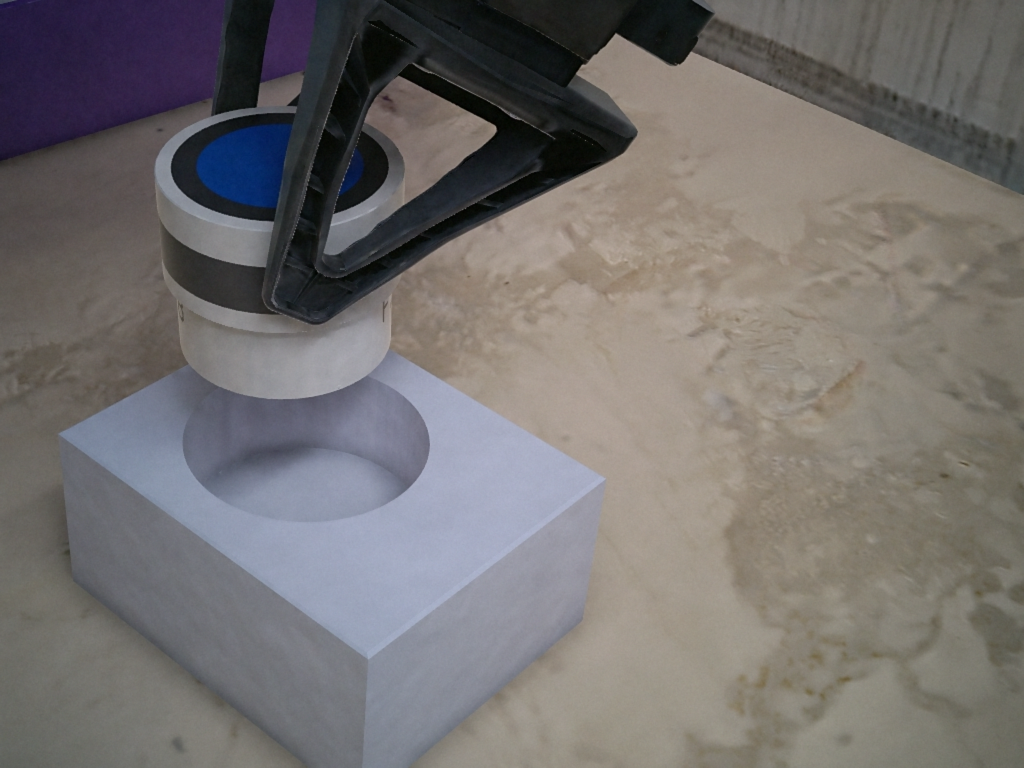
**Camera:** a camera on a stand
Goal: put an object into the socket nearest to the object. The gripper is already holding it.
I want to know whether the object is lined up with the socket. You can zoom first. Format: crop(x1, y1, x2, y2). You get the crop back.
crop(0, 80, 600, 680)
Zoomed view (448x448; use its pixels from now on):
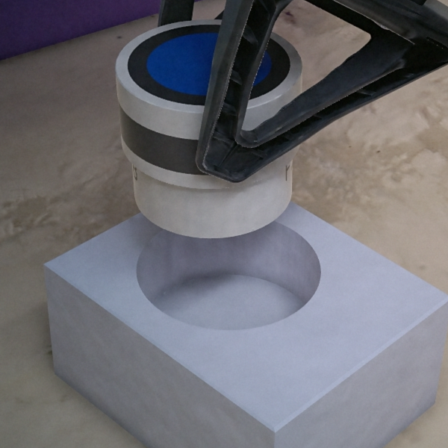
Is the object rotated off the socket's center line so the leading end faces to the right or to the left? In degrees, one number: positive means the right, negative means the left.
2
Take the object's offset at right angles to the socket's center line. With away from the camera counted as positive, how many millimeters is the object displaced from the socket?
4.8 mm
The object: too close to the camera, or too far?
Too far
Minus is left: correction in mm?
5.3 mm
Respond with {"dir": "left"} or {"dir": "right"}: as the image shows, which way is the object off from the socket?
{"dir": "left"}
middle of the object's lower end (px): (213, 191)
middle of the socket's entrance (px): (229, 268)
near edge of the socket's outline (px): (229, 330)
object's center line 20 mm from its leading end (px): (212, 138)
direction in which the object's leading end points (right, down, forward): [-0.06, 0.79, 0.61]
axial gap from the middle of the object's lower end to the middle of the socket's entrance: 27.3 mm
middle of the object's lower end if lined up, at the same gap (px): (230, 200)
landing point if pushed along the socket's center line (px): (213, 258)
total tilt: 2°
